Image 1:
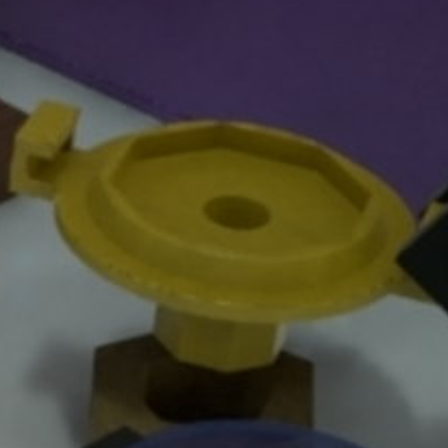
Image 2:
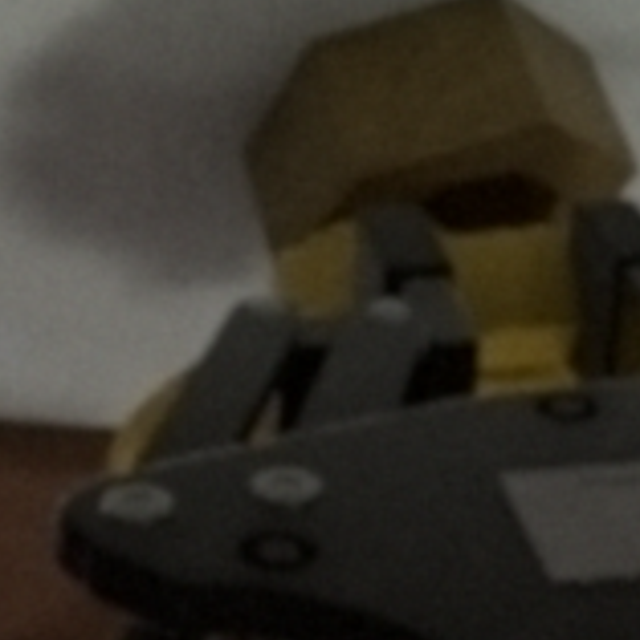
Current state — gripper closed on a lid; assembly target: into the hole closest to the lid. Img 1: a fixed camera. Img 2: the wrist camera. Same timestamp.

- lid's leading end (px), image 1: [218, 337]
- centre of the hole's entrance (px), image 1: [203, 389]
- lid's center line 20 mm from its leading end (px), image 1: [231, 247]
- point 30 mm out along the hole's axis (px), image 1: [215, 258]
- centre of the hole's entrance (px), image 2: [462, 230]
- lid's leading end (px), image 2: [363, 270]
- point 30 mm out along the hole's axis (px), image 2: [532, 428]
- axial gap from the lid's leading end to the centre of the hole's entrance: 3 mm
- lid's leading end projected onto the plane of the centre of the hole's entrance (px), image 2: [357, 251]
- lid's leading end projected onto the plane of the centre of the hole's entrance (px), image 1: [217, 349]
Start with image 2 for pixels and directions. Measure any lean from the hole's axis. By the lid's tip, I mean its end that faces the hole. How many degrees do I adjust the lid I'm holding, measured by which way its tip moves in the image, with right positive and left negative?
-4°
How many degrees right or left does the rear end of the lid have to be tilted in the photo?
4° right.
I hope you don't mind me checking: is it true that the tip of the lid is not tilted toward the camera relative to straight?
Yes
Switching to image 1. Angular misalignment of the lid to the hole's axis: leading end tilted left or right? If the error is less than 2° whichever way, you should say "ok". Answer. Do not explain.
left
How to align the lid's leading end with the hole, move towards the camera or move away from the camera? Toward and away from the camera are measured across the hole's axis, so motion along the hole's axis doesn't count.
towards
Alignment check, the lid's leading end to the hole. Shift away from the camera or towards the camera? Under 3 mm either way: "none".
towards
